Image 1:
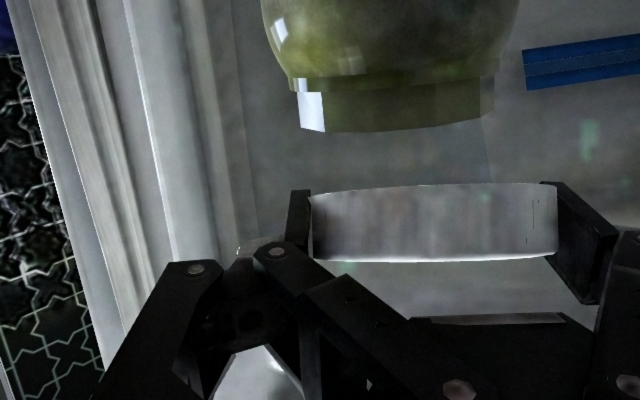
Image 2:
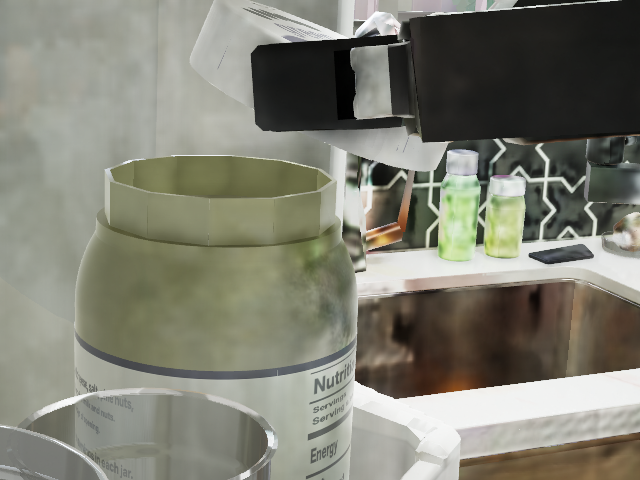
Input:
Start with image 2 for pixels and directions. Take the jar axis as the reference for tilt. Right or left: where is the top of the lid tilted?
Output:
right
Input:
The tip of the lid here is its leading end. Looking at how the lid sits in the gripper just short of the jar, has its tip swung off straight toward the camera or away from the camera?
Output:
Its tip has swung 4° away from the camera.
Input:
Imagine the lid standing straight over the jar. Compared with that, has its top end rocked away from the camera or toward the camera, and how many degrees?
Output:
Toward the camera, 4 degrees.
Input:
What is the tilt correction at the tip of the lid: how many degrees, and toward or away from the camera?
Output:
4° toward the camera
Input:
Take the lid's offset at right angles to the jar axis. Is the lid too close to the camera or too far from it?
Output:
Too close
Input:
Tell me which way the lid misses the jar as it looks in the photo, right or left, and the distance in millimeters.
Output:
Right, 26.6 millimeters
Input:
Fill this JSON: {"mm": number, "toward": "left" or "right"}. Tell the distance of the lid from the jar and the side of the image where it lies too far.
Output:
{"mm": 26.6, "toward": "right"}
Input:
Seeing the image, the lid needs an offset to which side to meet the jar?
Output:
The left
